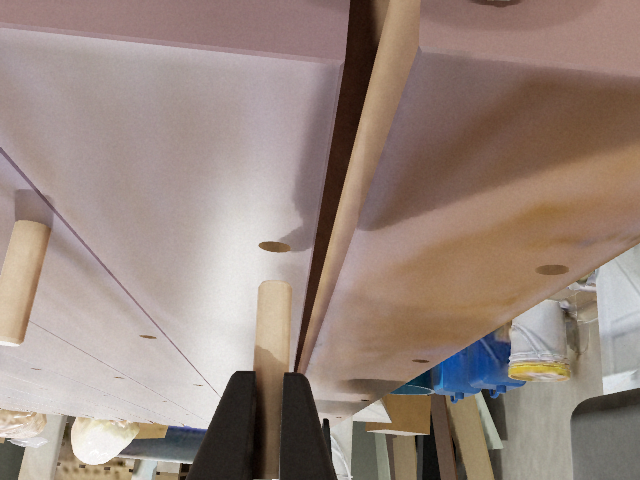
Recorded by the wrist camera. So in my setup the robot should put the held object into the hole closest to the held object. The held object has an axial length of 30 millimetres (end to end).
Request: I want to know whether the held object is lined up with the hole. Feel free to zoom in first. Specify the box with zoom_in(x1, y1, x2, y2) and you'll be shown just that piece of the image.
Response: zoom_in(170, 190, 460, 480)
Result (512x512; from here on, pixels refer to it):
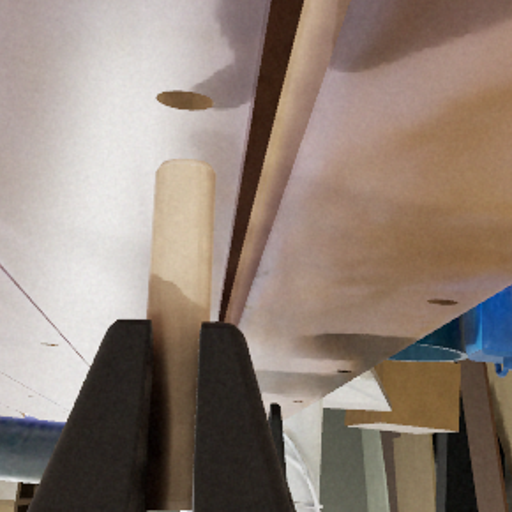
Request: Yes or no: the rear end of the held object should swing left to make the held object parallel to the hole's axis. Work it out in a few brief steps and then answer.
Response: Leading end at [186, 165]
30 mm back along its center line: [168, 510]
If it were straight, that would be at [146, 509]
The difference has a component of 22.5 px right
At about 11.96 px/mm, that's 22.5 / 11.96 = 1.9 mm
Its rear end leans asin(1.9 / 30) = 4° that way, so its leading end points left
Answer: Yes
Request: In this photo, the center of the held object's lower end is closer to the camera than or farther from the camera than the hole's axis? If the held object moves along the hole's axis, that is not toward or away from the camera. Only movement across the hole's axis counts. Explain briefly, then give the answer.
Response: Leading end at [186, 165], hole at [185, 100]
Gap along the axis ≈ 5.4 mm
Pushed straight in, it lands at [192, 111]
Its miss has a component of 9.9 px farther from the camera
Scale that way ≈ 3.42 px/mm
Offset = 9.9 / 3.42 = 2.9 mm
Answer: Farther
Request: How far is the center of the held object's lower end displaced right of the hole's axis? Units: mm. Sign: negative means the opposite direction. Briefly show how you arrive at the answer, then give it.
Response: Leading end at [186, 165], hole at [185, 100]
Gap along the axis ≈ 5.4 mm
Pushed straight in, it lands at [192, 111]
Its miss has a component of 8.7 px right
Scale that way ≈ 10.69 px/mm
Offset = 8.7 / 10.69 = 0.8 mm
Answer: 0.8
